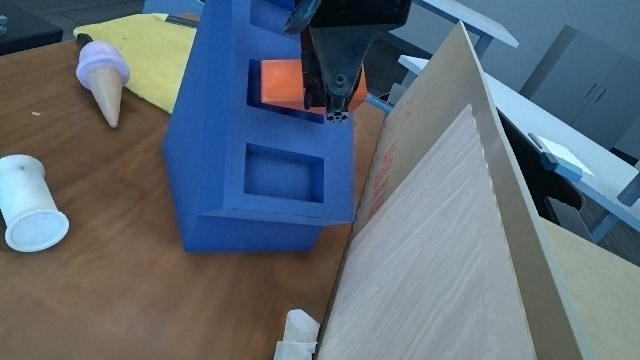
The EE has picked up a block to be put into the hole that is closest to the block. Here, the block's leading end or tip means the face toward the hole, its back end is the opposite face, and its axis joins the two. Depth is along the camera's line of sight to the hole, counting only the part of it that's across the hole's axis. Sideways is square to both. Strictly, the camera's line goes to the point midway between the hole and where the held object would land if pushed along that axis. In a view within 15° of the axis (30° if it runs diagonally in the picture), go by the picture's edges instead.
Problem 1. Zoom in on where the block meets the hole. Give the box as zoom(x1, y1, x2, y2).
zoom(200, 0, 390, 190)
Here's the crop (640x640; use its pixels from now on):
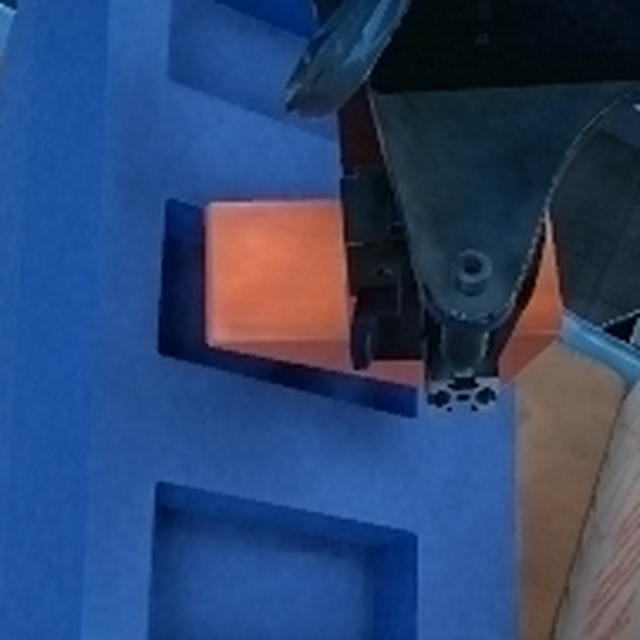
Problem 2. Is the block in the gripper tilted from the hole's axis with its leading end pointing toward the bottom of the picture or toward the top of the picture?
Down
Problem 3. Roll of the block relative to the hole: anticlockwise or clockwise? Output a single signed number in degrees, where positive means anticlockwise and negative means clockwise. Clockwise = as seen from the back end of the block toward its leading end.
-1
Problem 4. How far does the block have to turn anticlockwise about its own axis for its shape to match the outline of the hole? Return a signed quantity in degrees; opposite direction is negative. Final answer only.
+1
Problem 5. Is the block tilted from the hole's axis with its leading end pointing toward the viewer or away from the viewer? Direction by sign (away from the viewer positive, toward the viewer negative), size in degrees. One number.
+1
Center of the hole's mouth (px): [295, 313]
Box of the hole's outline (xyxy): [157, 195, 417, 420]
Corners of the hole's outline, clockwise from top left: [163, 195], [417, 277], [417, 420], [157, 354]
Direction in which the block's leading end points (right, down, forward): [-0.47, 0.36, 0.80]
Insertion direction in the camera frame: [-0.61, 0.17, 0.77]
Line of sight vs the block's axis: 42°
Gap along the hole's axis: 15 mm
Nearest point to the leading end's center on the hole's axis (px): [341, 287]
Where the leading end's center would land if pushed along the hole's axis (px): [303, 332]
